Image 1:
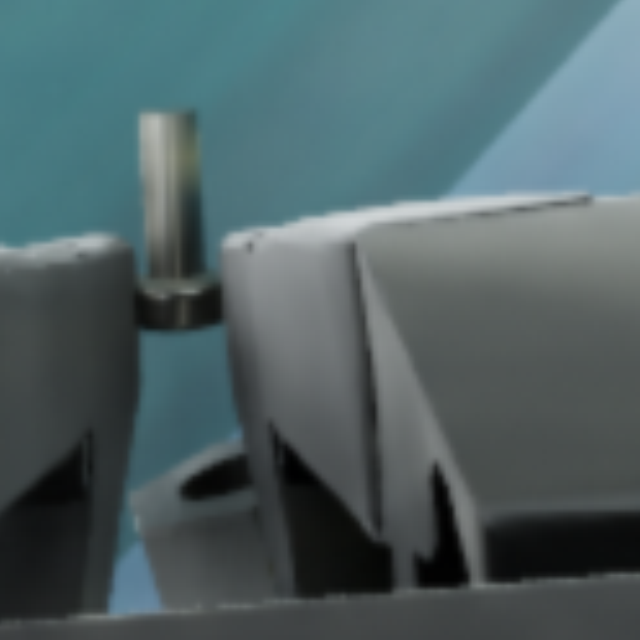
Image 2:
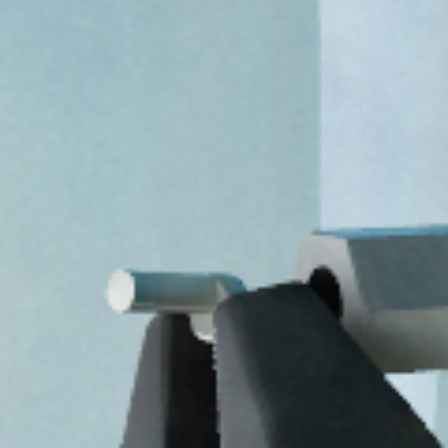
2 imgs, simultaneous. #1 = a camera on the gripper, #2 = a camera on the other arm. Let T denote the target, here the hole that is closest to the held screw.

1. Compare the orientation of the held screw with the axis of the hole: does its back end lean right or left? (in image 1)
right
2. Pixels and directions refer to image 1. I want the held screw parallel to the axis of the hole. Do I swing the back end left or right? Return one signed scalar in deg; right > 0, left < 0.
-14.4
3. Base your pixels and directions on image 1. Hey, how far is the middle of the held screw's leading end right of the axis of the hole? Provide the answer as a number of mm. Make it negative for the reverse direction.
-0.2
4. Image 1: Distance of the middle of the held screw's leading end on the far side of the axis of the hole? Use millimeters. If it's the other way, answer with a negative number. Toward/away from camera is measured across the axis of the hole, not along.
0.1
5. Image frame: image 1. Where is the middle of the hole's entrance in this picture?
[232, 474]
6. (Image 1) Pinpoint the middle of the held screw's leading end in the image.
[181, 321]
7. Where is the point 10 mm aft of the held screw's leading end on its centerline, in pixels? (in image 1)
[172, 173]
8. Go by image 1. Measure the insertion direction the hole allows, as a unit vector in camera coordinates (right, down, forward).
[0.30, 0.95, 0.02]
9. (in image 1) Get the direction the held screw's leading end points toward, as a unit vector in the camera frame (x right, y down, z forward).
[0.05, 1.00, 0.00]
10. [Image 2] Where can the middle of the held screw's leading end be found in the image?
[229, 308]
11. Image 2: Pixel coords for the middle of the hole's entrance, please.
[323, 303]
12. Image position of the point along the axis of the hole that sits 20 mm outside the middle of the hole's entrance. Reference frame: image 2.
[150, 313]
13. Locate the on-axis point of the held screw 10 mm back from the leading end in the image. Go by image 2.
[155, 305]
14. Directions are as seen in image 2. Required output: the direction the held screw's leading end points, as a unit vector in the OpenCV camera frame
[0.67, 0.17, 0.73]
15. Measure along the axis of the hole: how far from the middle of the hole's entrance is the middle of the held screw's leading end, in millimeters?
10.9 mm
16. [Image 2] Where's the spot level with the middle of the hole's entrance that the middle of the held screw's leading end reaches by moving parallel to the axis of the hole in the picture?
[322, 302]
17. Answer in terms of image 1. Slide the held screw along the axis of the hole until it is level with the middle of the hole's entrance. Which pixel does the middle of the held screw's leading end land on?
[229, 474]
